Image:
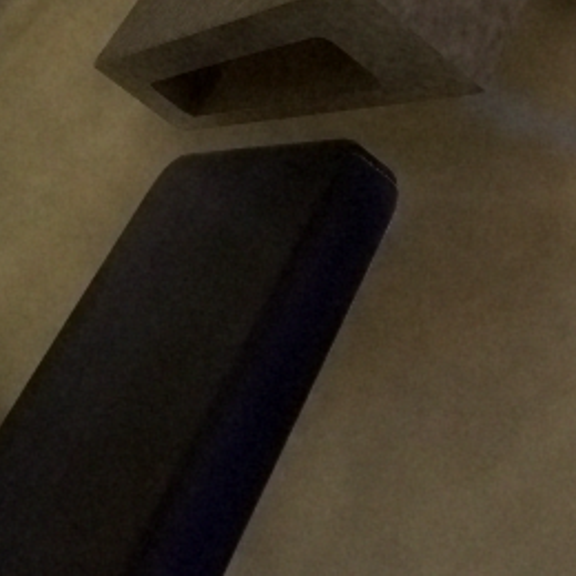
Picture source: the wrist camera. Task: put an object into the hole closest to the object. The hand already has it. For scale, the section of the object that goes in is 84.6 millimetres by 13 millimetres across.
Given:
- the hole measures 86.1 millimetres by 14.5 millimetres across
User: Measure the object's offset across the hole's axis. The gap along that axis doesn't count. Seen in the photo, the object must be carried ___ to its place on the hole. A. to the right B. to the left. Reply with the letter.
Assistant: B

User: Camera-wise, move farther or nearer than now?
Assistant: Nearer

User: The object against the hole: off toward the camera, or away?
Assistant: away

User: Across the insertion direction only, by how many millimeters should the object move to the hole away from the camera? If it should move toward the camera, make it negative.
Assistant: -2.4 mm
